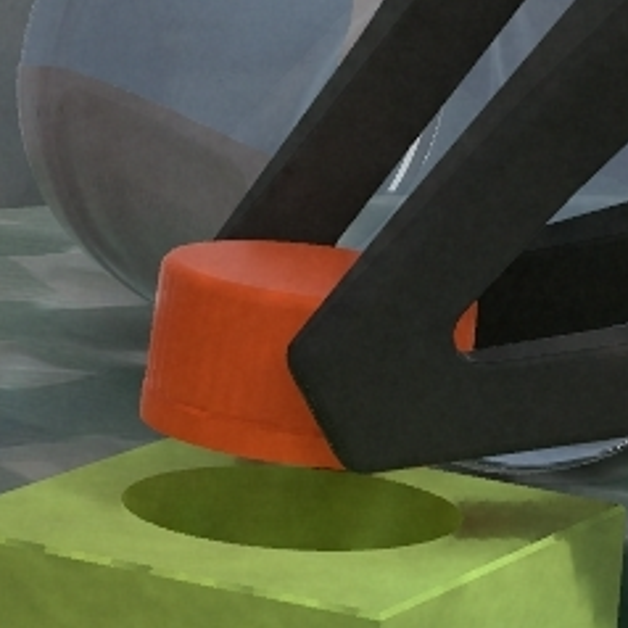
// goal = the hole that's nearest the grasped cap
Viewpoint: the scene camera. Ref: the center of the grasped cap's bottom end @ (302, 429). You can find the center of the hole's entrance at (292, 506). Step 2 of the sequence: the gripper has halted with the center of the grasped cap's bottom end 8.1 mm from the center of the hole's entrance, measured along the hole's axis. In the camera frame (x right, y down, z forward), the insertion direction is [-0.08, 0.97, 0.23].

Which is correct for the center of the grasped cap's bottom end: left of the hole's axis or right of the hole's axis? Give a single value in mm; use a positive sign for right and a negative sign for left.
0.5

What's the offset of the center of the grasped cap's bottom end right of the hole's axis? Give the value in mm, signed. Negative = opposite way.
0.5

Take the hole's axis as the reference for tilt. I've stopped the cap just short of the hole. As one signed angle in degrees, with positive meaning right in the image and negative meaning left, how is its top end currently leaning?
3°

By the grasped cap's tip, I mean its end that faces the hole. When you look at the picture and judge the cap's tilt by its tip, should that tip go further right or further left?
The tip should go further right.

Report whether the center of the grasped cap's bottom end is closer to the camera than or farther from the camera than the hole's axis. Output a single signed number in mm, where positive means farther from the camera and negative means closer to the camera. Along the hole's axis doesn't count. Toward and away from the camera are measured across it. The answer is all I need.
-0.1

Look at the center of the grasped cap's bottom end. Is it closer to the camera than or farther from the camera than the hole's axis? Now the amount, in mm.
closer, 0.1 mm

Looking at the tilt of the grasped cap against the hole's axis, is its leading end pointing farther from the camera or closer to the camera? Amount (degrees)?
closer, 1°

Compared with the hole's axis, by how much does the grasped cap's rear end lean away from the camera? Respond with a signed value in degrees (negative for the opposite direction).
1

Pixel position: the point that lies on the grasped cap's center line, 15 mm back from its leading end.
(319, 284)

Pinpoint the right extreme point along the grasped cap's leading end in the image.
(464, 447)

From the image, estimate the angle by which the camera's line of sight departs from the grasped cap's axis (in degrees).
78°

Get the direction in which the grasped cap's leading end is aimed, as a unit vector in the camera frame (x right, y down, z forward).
[-0.13, 0.97, 0.22]

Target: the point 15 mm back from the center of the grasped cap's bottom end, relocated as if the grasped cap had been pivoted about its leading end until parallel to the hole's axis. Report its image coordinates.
(312, 284)
